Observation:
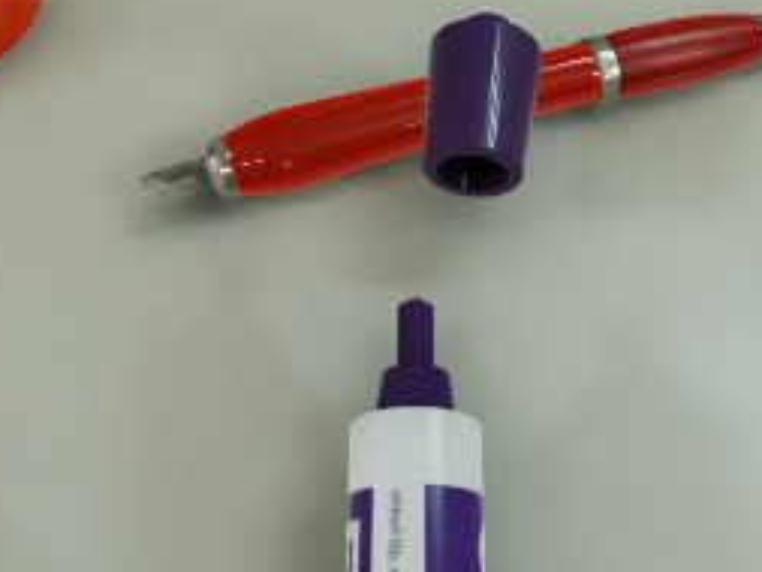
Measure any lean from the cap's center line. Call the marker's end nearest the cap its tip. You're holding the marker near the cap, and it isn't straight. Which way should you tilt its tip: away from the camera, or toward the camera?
toward
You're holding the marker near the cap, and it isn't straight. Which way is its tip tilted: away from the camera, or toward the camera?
away
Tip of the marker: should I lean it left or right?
Right.
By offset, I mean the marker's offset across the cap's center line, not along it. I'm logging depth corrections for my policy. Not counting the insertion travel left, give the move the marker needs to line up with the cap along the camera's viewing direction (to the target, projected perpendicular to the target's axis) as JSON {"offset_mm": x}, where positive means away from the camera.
{"offset_mm": 3}
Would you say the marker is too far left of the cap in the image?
Yes
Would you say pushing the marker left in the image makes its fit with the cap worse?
Yes
